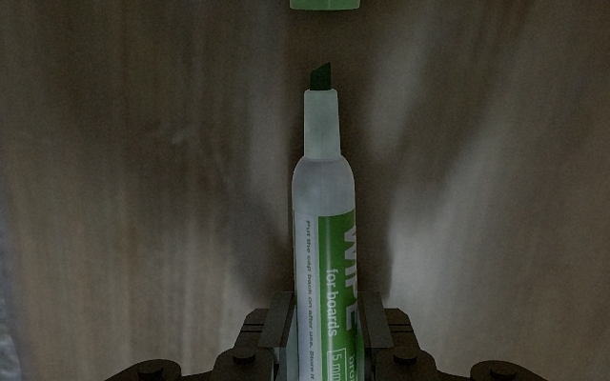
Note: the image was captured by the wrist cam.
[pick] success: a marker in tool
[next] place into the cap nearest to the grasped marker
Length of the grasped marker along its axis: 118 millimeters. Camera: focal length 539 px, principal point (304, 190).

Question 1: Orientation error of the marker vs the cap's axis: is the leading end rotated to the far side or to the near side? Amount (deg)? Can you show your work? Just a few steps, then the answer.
Leading end at (323, 62)
50 mm back along its center line: (328, 254)
If it were straight, that would be at (322, 246)
The difference has a component of 9.0 px to the near side
At about 1.79 px/mm, that's 9.0 / 1.79 = 5.0 mm
Its tail end leans asin(5.0 / 50) = 6° that way, so its leading end points to the far side
Answer: Far side, 6°
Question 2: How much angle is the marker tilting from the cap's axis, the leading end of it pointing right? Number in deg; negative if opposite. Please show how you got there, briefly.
Leading end at (323, 62)
50 mm back along its center line: (328, 254)
If it were straight, that would be at (322, 246)
The difference has a component of 5.5 px right
At about 3.7 px/mm, that's 5.5 / 3.7 = 1.5 mm
Its tail end leans asin(1.5 / 50) = 2° that way, so its leading end points left
Answer: -2
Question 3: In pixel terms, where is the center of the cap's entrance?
(324, 7)
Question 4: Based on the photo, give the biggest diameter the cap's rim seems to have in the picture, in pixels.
59 px
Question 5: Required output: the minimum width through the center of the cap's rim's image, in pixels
4 px
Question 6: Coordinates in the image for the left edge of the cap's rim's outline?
(294, 7)
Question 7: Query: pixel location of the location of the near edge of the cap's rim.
(324, 9)
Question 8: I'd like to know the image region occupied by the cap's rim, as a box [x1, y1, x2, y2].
[295, 5, 354, 9]
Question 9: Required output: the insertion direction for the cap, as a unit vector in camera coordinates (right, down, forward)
[-0.01, -0.92, -0.38]
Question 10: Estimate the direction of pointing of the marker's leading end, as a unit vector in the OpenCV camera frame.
[-0.03, -0.96, -0.28]
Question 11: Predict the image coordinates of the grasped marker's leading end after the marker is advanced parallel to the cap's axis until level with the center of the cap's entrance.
(323, 6)
